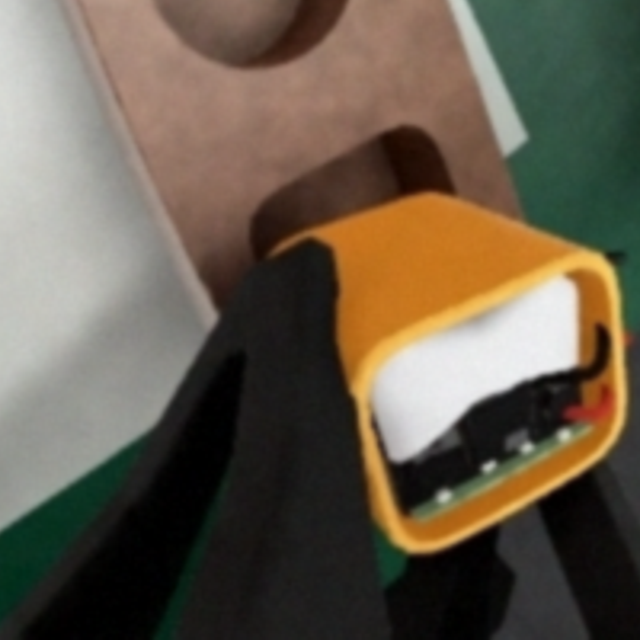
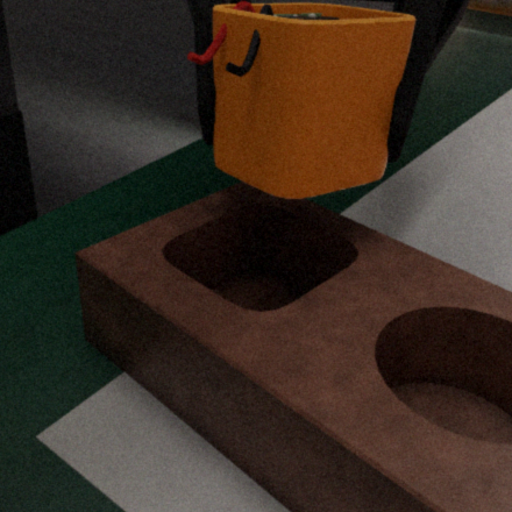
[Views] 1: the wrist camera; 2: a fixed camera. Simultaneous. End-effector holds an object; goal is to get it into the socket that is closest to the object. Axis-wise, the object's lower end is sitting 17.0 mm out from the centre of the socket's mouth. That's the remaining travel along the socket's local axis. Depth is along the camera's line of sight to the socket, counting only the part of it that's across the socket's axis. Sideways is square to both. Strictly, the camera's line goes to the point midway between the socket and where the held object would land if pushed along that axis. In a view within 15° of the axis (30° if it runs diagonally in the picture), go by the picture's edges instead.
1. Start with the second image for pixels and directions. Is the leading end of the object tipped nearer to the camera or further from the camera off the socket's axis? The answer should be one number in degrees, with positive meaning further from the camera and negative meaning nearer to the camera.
-7
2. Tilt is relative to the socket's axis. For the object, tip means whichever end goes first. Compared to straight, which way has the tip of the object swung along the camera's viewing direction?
Toward the camera
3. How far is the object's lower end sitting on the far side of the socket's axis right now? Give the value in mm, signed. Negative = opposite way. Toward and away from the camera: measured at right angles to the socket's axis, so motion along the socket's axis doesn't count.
6.8
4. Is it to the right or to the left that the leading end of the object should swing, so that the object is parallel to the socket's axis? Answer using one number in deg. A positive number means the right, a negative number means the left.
0
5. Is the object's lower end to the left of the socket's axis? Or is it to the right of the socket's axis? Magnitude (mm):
6.9 mm right
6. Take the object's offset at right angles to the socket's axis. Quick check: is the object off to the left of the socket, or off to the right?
It's off to the right.
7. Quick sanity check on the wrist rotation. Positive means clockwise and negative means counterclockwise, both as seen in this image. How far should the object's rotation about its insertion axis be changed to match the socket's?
-9°
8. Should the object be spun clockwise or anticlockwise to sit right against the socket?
anticlockwise
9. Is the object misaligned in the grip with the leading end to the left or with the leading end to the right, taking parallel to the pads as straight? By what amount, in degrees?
0 degrees
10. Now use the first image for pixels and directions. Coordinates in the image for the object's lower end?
(373, 302)
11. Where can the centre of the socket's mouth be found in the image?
(372, 250)
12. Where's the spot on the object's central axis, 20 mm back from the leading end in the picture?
(443, 360)
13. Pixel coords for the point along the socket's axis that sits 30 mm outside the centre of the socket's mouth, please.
(479, 295)
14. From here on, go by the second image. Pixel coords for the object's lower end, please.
(297, 172)
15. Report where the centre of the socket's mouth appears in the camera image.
(260, 250)
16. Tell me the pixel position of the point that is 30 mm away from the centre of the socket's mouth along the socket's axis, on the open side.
(268, 127)
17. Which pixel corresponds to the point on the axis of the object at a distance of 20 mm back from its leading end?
(306, 82)
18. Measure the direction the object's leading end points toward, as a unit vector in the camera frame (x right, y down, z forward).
[-0.04, 0.90, 0.43]
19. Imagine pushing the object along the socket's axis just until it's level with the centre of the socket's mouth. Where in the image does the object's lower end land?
(291, 237)
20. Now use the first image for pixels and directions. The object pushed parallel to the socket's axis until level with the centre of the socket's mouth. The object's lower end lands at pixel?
(323, 274)
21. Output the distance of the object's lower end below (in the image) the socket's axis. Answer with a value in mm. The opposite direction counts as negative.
7.2
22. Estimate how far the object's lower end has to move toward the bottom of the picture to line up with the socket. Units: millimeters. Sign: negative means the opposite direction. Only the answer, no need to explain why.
-7.2
